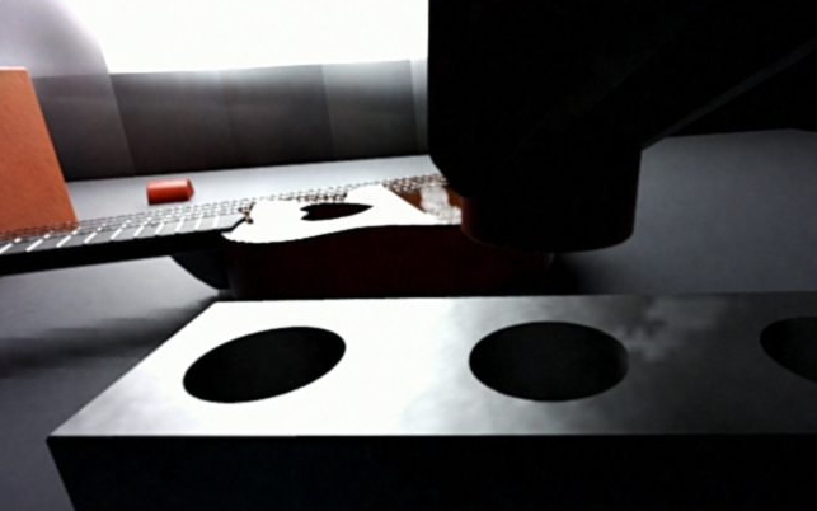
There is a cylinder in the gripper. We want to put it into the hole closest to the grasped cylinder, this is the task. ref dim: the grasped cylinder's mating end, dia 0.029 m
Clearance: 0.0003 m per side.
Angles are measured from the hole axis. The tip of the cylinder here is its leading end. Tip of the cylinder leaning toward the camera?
Yes
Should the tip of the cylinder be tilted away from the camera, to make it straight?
Yes
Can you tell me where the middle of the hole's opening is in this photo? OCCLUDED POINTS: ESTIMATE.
(548, 356)
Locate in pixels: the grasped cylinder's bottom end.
(545, 231)
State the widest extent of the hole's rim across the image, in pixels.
162 px
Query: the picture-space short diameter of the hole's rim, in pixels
81 px
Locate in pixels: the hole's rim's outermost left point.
(468, 355)
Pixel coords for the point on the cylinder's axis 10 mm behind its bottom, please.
(548, 171)
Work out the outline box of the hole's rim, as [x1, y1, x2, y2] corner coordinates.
[468, 321, 630, 401]
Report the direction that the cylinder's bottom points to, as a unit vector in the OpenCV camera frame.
[0.00, 0.95, 0.33]
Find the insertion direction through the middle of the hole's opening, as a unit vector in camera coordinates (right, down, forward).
[0.05, 0.93, 0.36]
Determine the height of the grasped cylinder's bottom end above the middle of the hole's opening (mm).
23.9 mm
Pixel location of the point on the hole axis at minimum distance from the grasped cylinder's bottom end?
(547, 232)
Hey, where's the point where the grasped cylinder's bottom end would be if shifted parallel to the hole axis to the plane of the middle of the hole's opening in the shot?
(546, 354)
